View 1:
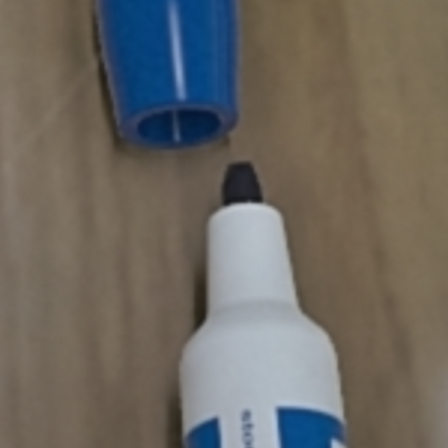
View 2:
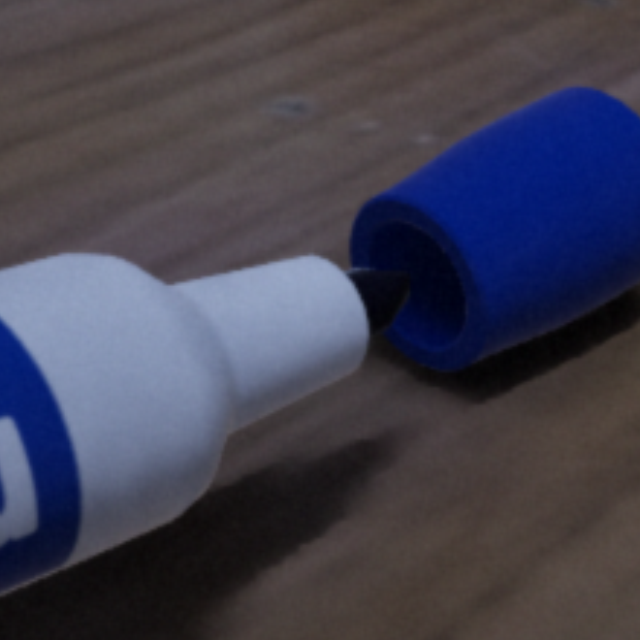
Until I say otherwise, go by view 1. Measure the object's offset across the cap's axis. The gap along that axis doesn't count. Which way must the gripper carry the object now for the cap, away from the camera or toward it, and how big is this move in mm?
Away from the camera, 5 mm.
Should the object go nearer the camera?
No
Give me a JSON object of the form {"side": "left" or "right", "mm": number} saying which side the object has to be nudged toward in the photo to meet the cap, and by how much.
{"side": "left", "mm": 6}
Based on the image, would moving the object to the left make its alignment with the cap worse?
No
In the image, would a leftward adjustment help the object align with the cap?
Yes
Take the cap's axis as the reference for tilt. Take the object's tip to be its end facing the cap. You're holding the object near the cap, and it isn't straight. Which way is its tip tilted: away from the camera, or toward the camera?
away
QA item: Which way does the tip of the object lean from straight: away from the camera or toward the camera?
The tip leans 8° away from the camera.
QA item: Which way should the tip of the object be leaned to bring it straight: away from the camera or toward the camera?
The tip should be leaned 8° toward the camera.
